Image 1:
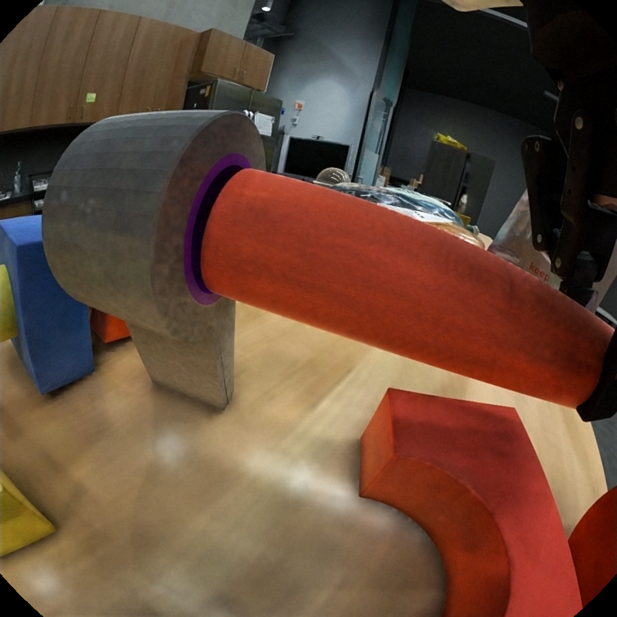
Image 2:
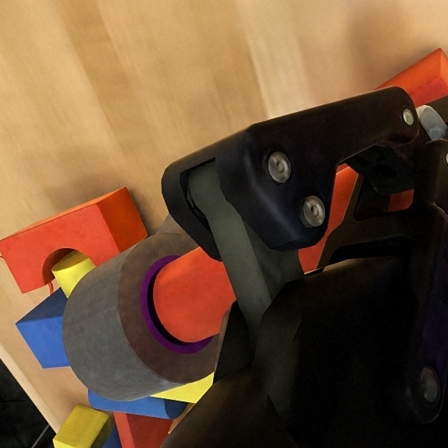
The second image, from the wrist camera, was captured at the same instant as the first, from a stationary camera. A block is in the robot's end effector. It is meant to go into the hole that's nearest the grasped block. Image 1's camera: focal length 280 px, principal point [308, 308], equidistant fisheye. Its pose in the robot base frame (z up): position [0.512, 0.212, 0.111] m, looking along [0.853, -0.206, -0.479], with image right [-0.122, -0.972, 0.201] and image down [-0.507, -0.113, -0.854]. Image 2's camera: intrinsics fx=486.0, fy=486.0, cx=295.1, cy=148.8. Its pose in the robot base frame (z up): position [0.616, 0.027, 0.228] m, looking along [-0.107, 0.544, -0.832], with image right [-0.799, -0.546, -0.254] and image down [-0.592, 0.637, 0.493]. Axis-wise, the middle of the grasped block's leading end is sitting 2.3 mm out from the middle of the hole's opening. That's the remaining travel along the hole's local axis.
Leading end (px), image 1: [233, 231]
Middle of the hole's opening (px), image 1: [226, 230]
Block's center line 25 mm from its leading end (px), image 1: [316, 255]
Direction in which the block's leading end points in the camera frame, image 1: [-0.95, -0.32, 0.04]
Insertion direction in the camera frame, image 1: [-0.97, -0.26, 0.05]
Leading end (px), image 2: [185, 300]
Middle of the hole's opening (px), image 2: [182, 302]
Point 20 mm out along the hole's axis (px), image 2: [211, 289]
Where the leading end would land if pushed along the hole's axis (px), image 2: [182, 302]
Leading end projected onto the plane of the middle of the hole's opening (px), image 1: [226, 229]
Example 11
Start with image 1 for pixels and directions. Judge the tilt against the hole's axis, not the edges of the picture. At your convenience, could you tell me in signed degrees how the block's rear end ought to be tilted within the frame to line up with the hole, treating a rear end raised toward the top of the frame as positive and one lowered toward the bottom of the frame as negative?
+4°
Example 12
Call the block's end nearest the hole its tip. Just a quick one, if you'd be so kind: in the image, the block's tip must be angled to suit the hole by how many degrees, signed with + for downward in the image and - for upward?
+4°
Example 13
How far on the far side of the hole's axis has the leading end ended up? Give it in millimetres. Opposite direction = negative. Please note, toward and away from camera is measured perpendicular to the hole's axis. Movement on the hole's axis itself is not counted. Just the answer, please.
0
